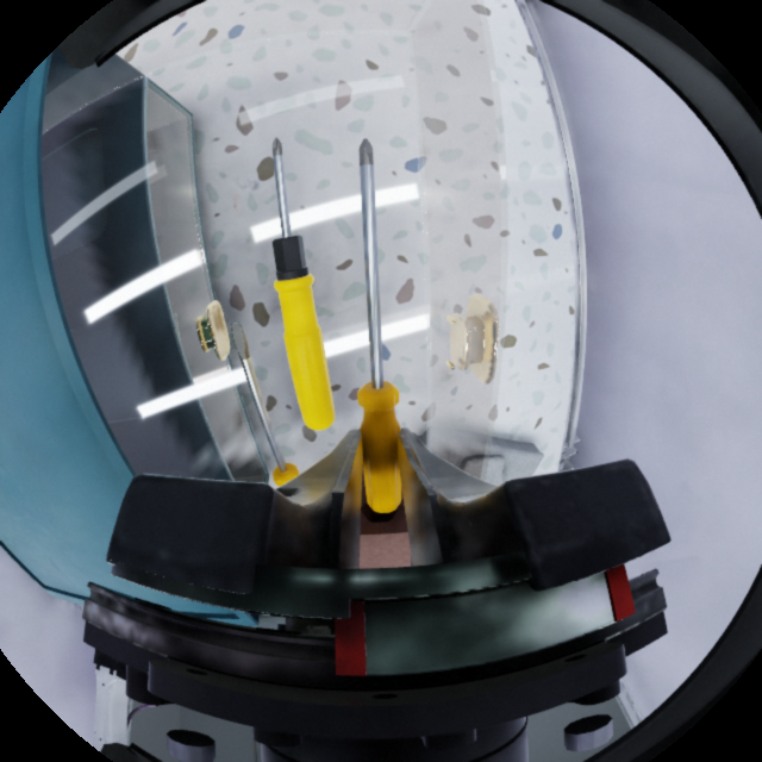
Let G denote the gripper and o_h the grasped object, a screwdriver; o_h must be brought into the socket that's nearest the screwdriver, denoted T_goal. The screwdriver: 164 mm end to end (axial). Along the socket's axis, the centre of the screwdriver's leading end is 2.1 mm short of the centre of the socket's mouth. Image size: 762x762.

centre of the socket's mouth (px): (379, 509)
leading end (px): (384, 502)
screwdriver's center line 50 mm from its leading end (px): (379, 423)
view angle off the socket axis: 39.3 degrees
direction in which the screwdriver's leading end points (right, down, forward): [0.04, 0.90, 0.42]
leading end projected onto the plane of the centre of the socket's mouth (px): (384, 505)
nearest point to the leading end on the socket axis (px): (379, 506)
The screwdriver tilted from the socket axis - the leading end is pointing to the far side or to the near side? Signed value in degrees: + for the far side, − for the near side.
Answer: -2.8
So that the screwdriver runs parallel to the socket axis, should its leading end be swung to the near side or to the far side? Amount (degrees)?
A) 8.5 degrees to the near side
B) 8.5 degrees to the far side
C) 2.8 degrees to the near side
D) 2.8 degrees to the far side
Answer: D
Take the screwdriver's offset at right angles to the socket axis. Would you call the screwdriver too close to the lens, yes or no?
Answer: No
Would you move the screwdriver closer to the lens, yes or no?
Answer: Yes
